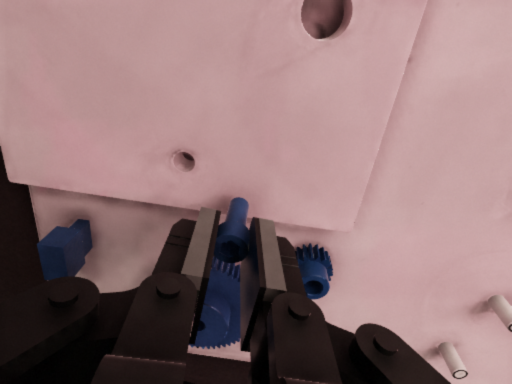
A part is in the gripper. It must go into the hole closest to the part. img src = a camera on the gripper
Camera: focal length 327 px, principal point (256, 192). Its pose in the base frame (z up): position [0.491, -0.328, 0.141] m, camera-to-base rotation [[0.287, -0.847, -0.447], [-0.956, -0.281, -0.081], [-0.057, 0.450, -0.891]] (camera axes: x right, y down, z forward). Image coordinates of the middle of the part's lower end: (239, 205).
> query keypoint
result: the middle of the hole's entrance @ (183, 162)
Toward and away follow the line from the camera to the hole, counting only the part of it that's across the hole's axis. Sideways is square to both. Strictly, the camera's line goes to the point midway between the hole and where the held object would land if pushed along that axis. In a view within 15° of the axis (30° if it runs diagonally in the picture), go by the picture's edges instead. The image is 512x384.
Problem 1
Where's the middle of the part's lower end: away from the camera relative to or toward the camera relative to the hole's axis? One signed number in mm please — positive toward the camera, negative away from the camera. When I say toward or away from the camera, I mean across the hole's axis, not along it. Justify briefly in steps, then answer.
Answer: Leading end at (239, 205), hole at (183, 162)
Gap along the axis ≈ 8.0 mm
Pushed straight in, it lands at (241, 195)
Its miss has a component of 8.9 px away from the camera
Scale that way ≈ 2.18 px/mm
Offset = 8.9 / 2.18 = 4.1 mm
Answer: -4.1
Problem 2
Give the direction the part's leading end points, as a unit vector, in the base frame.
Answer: [0.07, 0.01, -1.00]
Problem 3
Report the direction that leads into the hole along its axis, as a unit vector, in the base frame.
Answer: [0.00, 0.00, -1.00]
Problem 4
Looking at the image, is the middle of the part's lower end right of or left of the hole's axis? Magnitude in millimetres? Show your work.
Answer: Leading end at (239, 205), hole at (183, 162)
Gap along the axis ≈ 8.0 mm
Pushed straight in, it lands at (241, 195)
Its miss has a component of 65.7 px right
Scale that way ≈ 2.47 px/mm
Offset = 65.7 / 2.47 = 26.6 mm
Answer: Right, 26.6 mm
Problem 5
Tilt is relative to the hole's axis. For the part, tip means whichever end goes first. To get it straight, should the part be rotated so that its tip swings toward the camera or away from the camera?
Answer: Away from the camera
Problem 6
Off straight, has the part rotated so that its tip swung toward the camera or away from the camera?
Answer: Toward the camera
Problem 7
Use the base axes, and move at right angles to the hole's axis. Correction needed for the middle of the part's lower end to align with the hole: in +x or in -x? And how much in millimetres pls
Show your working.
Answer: Move right ≈ -26.6 mm, along [-0.12, -0.99, 0.00]
Move away from the camera ≈ -4.1 mm, along [-0.99, 0.12, 0.00]
x: -26.6 × -0.12 + -4.1 × -0.99 = 7.3 mm
Answer: +x, 7.3 mm
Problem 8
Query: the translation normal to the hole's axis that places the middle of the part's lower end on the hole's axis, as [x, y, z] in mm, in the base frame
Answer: [7.3, 25.9, 0.0]
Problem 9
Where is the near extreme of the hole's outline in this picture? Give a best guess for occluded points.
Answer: (187, 153)
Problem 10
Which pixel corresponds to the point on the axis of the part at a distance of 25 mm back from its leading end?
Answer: (230, 246)
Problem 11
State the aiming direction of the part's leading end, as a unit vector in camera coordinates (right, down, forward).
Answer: [0.07, -0.51, 0.86]
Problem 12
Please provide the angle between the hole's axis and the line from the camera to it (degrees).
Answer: 27°
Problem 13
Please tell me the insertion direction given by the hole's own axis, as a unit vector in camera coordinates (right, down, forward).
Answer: [0.06, -0.45, 0.89]
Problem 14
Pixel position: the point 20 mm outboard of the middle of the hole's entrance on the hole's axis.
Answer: (169, 183)
